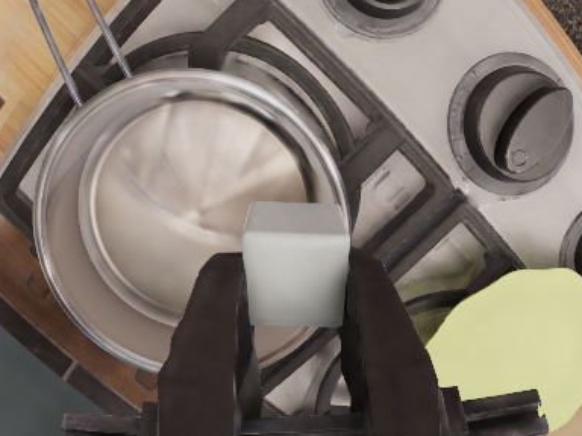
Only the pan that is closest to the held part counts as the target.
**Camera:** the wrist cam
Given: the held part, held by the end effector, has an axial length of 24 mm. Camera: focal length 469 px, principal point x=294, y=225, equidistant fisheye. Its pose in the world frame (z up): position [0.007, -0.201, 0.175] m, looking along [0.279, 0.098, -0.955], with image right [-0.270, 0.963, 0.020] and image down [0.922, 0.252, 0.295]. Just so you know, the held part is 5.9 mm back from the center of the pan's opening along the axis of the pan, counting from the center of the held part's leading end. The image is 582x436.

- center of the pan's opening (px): x=182, y=240
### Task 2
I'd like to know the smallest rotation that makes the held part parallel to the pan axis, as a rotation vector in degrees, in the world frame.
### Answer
[1, -1, 0]
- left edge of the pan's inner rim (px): x=43, y=197
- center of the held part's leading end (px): x=293, y=243
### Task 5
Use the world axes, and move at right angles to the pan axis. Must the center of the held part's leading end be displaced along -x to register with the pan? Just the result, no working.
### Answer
no
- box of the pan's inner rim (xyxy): [43, 80, 340, 371]
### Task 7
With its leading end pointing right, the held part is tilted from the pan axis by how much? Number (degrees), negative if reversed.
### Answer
-1
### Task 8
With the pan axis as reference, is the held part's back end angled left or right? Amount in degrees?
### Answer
right, 1°
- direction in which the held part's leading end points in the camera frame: [-0.02, -0.32, 0.95]
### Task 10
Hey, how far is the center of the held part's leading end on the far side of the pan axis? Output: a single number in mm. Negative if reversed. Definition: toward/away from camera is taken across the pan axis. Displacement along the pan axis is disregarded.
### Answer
-11
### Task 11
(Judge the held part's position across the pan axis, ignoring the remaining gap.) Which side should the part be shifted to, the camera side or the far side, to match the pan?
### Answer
The far side, 11 mm.
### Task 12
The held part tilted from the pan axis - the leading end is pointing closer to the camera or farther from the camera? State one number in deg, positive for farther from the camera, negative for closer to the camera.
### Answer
-1
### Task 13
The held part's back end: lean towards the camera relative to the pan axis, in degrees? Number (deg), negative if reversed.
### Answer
-1
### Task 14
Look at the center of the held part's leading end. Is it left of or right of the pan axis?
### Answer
right
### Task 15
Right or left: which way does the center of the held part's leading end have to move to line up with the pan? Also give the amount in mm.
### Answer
left, 30 mm
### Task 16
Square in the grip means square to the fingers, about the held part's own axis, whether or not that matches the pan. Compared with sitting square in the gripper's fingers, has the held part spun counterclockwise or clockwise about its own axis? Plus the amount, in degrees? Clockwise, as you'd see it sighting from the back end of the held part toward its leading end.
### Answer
clockwise, 5°
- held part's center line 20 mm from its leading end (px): x=296, y=274
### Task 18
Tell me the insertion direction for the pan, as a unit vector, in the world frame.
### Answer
[0.00, 0.00, -1.00]
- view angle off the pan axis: 23°
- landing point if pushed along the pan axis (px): x=293, y=236
